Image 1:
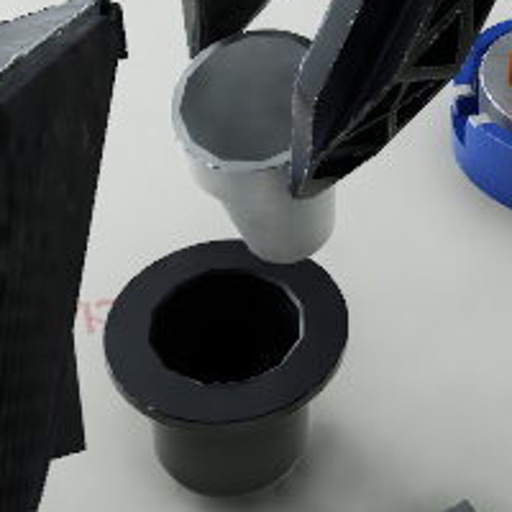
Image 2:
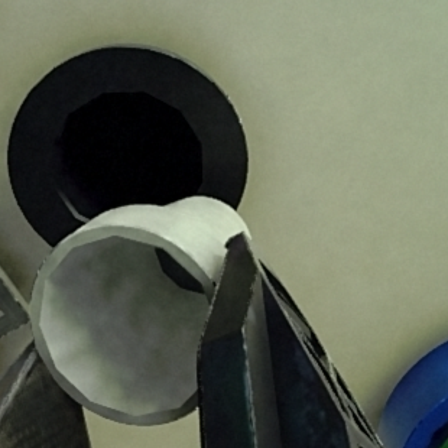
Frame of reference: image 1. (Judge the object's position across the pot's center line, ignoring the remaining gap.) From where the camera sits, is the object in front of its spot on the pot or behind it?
behind
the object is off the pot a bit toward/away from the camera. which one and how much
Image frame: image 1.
away, 14.3 mm
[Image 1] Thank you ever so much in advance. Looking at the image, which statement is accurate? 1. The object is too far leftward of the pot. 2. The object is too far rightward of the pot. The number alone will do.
2
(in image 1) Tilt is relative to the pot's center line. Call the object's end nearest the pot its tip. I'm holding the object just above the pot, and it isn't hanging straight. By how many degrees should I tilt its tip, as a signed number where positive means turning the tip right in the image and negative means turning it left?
-8°
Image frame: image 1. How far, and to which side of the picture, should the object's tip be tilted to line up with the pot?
8° to the left
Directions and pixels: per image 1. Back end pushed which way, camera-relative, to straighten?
Away from the camera.
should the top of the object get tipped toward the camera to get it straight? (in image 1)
no
